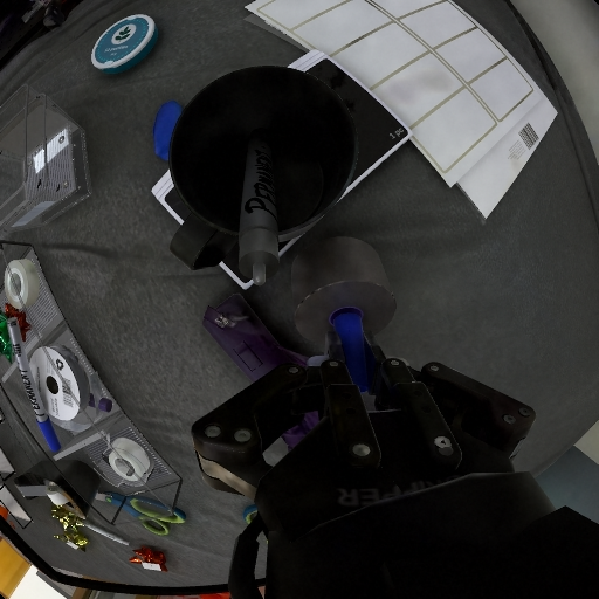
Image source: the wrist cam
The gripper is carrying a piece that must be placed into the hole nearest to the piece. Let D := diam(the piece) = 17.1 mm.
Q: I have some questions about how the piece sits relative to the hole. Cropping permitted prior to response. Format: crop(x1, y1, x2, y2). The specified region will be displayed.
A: crop(280, 280, 400, 400)
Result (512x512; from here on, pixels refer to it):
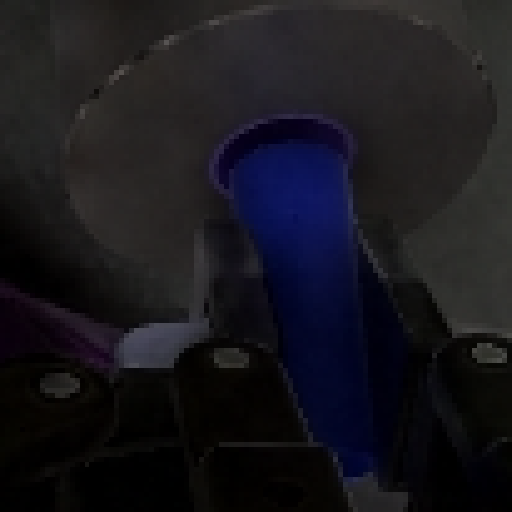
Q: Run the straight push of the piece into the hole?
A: Not yet. Swing the piece's tail end 4° right and 4° toward the camera, pivoting on its leading end. Then slide it straight in.
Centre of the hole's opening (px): [282, 162]
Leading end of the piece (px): [288, 173]
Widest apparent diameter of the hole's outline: 134 px
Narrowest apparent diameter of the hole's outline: 80 px
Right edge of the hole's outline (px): [348, 148]
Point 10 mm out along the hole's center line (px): [294, 218]
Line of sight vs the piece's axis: 58°
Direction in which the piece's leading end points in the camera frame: [-0.01, -0.80, 0.60]
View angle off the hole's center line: 53°
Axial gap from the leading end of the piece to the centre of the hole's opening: 2 mm
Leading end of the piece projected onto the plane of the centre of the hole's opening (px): [285, 161]
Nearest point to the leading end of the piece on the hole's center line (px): [285, 174]
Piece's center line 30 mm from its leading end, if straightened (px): [324, 355]
